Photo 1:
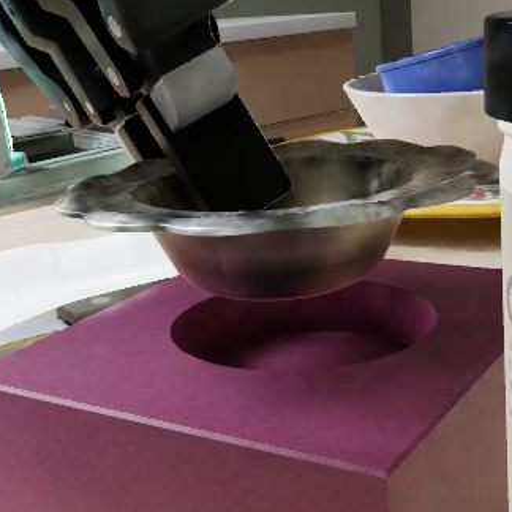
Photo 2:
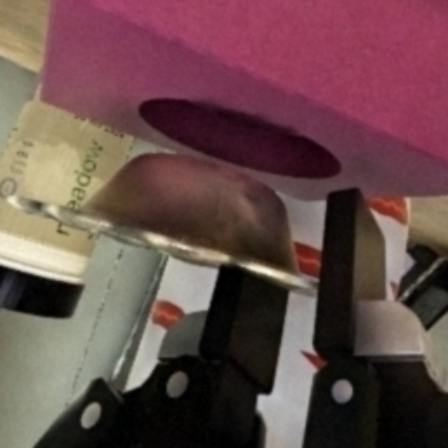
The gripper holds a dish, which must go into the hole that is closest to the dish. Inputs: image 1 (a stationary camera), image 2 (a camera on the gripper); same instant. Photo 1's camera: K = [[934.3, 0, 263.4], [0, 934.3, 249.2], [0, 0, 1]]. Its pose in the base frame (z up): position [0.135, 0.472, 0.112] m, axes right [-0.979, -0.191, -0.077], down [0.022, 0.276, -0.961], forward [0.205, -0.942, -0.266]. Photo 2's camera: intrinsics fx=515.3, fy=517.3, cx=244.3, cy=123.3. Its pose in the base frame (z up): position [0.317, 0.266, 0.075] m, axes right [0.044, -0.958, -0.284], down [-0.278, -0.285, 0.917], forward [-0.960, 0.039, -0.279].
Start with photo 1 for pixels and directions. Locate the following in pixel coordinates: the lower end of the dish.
x=282, y=277
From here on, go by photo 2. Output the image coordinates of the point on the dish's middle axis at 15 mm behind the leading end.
x=194, y=226
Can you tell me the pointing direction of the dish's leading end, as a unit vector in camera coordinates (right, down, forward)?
[0.27, -0.92, 0.29]
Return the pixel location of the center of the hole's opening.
x=238, y=143
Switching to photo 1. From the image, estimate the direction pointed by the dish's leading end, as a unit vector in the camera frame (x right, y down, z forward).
[0.08, 0.96, 0.25]
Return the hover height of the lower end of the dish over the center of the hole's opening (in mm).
11.5
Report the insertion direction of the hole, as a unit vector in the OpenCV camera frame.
[0.08, 0.96, 0.27]
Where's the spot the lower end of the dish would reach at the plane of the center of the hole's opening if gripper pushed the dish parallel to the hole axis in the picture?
x=286, y=325
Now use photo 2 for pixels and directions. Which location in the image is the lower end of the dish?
x=210, y=174
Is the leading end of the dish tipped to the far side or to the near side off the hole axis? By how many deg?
1° to the far side
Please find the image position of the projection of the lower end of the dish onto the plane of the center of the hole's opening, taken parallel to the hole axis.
x=223, y=136
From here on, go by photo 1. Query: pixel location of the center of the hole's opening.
x=302, y=318
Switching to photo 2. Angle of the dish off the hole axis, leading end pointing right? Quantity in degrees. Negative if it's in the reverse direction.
-1
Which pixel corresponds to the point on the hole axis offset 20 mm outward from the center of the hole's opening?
x=217, y=209
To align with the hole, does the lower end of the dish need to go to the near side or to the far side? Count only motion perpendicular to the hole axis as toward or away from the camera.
far side
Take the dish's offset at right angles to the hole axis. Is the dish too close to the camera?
Yes.
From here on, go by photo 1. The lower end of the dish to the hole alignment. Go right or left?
right
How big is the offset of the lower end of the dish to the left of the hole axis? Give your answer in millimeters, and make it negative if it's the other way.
+3.8
